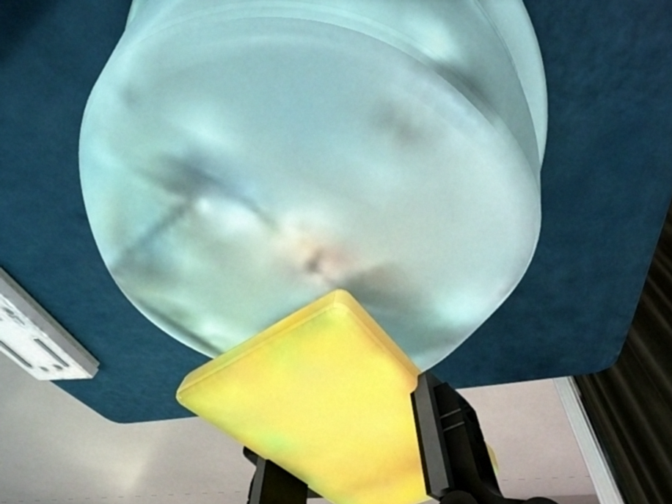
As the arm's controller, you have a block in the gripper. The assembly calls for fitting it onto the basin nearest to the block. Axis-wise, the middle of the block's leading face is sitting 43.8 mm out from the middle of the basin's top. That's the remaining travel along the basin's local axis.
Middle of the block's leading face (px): [352, 413]
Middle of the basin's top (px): [311, 279]
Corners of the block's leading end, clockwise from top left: [186, 373], [337, 277], [495, 448], [362, 497]
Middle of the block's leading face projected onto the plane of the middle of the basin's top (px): [360, 328]
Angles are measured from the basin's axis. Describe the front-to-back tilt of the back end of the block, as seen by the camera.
Leaning toward the camera
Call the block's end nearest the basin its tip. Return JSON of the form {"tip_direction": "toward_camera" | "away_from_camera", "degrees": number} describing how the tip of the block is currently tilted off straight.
{"tip_direction": "away_from_camera", "degrees": 9}
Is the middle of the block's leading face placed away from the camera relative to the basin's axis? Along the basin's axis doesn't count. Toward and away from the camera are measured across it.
Yes
